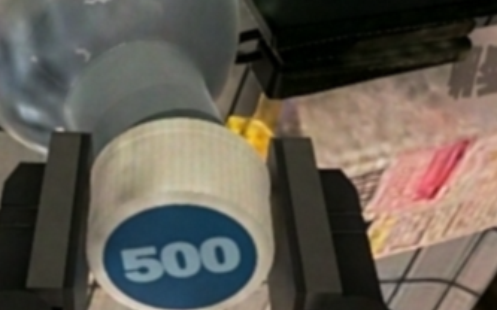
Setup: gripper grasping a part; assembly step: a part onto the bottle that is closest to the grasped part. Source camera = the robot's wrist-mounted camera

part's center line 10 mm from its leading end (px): (179, 228)

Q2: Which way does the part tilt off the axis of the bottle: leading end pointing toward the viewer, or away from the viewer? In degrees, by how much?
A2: 7° away
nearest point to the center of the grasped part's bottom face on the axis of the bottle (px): (178, 188)
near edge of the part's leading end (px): (150, 120)
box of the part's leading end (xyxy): [89, 117, 269, 249]
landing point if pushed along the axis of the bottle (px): (168, 164)
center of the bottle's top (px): (167, 165)
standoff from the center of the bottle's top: 6.3 mm
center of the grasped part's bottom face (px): (179, 187)
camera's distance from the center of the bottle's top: 17.3 cm
